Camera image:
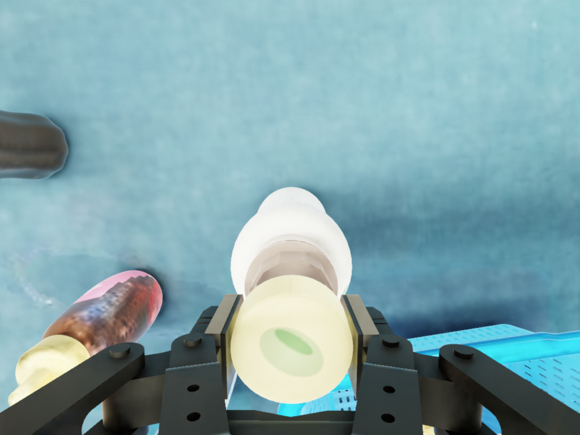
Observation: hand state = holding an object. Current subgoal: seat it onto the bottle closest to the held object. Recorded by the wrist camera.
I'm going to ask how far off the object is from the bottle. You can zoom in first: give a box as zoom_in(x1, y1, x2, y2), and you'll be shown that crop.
zoom_in(180, 200, 380, 400)
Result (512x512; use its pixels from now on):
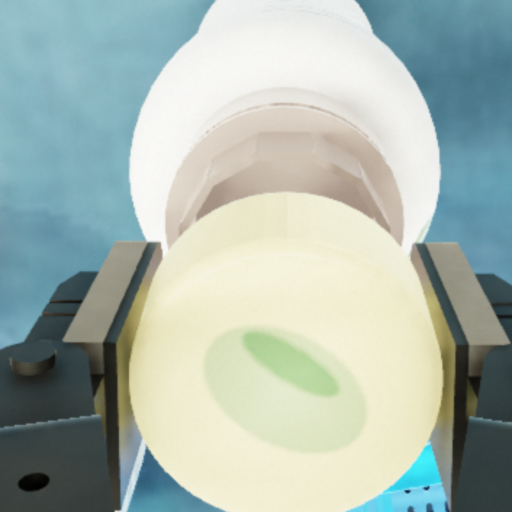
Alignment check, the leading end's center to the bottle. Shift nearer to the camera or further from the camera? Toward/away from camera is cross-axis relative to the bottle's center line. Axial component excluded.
nearer
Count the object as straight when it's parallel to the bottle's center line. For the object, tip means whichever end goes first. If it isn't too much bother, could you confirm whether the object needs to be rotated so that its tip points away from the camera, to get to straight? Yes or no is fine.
Yes
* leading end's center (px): x=285, y=319
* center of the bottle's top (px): x=285, y=254
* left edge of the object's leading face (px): x=147, y=318
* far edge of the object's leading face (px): x=285, y=442
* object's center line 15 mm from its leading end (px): x=285, y=377
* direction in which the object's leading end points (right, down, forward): [0.01, -0.22, 0.97]
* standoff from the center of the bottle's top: 15.1 mm
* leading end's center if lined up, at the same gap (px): x=284, y=291
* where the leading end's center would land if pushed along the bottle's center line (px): x=286, y=279
